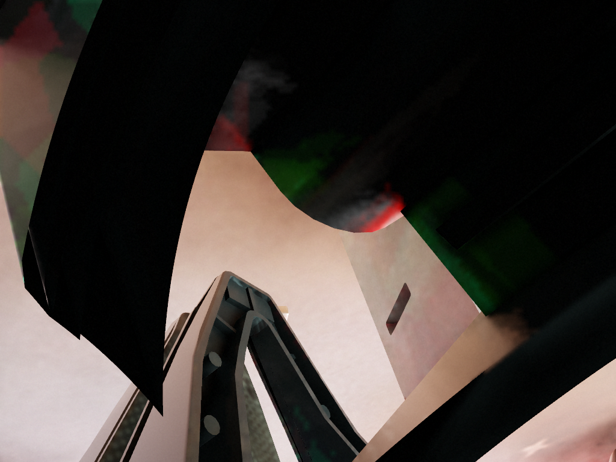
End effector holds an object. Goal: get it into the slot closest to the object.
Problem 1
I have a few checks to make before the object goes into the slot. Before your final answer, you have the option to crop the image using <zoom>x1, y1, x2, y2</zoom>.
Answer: <zoom>210, 130, 430, 350</zoom>
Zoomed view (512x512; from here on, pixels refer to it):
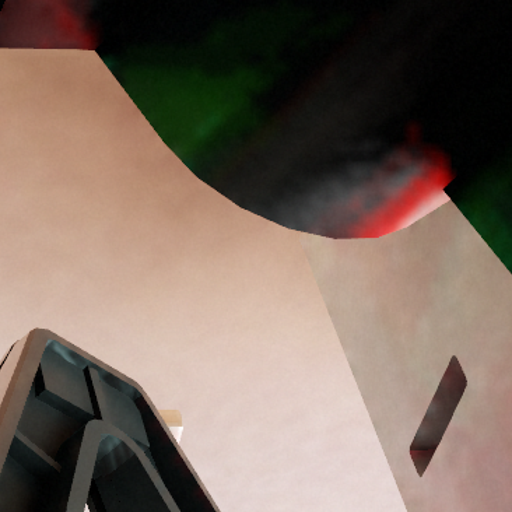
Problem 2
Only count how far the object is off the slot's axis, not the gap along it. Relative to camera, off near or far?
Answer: Near
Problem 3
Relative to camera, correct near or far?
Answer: Far
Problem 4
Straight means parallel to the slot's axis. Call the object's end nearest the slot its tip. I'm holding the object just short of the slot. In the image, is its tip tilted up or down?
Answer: Down
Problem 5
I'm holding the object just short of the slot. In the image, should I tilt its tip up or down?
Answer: Up
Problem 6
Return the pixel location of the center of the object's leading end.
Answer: (180,427)
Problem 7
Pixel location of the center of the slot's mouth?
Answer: (437,418)
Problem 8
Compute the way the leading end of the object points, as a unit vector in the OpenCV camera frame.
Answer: [0.96, 0.04, 0.27]
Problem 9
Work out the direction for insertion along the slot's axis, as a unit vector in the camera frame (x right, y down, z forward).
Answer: [0.95, -0.01, 0.31]
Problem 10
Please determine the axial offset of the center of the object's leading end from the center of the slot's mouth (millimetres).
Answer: 27.5
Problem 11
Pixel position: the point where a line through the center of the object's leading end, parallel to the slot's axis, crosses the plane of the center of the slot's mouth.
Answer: (439,413)
